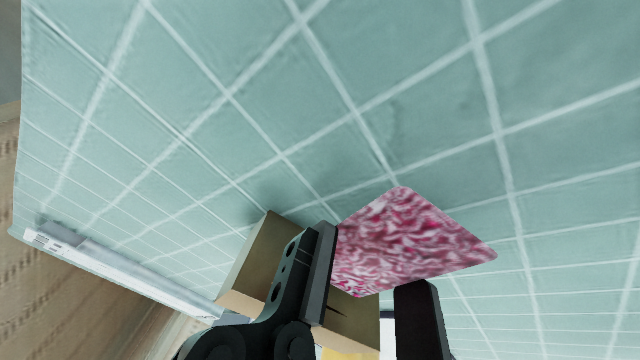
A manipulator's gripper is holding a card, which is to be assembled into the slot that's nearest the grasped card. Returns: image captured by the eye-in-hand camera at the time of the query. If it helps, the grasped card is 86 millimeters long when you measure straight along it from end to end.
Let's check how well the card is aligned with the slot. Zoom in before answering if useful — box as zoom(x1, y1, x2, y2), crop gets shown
zoom(150, 50, 460, 360)
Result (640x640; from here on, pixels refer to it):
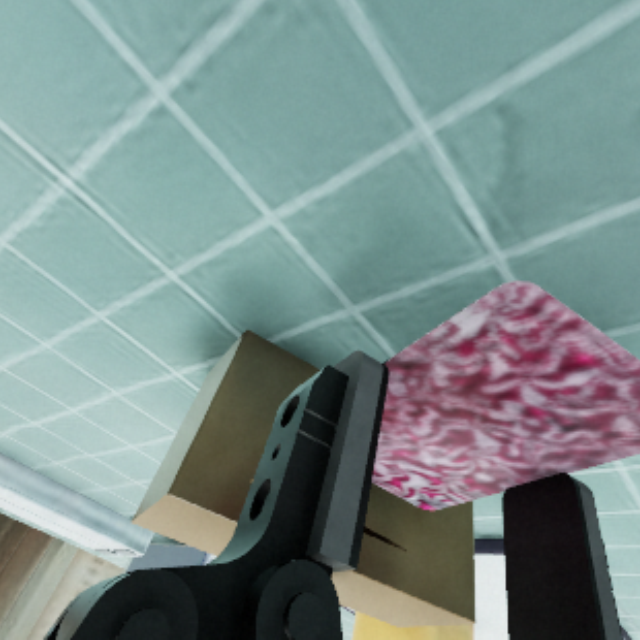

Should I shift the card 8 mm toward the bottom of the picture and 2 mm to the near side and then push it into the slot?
Yes. It's already straight, so go ahead.

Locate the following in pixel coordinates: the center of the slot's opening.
[333, 515]

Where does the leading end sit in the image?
[355, 474]

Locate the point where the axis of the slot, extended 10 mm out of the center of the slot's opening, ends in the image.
[351, 509]

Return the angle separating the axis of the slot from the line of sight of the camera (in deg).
33 deg

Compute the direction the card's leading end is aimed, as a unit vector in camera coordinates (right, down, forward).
[-0.56, 0.54, 0.63]

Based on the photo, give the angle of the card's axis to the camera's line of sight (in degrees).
37 deg

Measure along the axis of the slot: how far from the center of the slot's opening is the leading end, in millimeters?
14 mm

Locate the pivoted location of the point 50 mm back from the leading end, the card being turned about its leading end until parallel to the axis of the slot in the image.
[477, 420]

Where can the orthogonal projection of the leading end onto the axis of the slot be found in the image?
[359, 506]

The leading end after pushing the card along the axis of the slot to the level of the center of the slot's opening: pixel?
[330, 485]
